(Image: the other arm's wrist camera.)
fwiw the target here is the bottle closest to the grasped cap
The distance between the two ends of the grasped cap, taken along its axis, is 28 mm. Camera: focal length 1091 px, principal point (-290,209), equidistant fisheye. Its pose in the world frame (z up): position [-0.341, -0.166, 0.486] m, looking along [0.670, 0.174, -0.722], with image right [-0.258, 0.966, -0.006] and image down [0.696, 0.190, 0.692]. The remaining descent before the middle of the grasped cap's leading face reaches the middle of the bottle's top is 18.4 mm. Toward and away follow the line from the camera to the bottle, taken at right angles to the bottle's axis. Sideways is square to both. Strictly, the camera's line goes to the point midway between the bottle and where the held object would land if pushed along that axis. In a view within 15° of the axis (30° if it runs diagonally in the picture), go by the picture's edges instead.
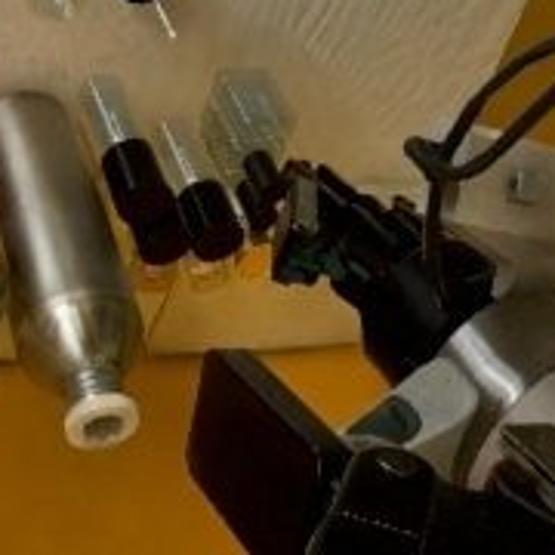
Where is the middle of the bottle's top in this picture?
(275,146)
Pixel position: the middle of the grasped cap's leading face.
(295,170)
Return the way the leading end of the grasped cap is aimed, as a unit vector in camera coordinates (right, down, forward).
[0.03, -0.81, 0.59]
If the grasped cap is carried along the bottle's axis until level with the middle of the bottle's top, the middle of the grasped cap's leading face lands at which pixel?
(284,148)
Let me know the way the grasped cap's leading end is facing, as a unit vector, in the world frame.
[-0.18, -0.02, -0.98]
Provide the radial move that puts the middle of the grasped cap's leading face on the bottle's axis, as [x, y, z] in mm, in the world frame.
[0.5, -6.0, 0.0]
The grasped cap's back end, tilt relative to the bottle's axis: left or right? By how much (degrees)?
Can't tell exactly from this view: somewhere between 27.0° left and 2.0° right. A closer look or another angle would help.
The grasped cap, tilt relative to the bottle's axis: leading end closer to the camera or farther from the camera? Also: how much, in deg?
Hard to tell from this view: somewhere between 11.0° closer and 18.0° farther. I'd look again from closer, or from another side.
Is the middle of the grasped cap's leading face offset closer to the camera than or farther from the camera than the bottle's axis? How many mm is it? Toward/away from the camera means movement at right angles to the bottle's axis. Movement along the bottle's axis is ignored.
Hard to tell from this view: probably between 0 mm and 11 mm farther. A closer look or another angle would help.
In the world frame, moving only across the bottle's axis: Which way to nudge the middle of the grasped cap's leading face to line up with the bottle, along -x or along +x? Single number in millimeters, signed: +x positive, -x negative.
0
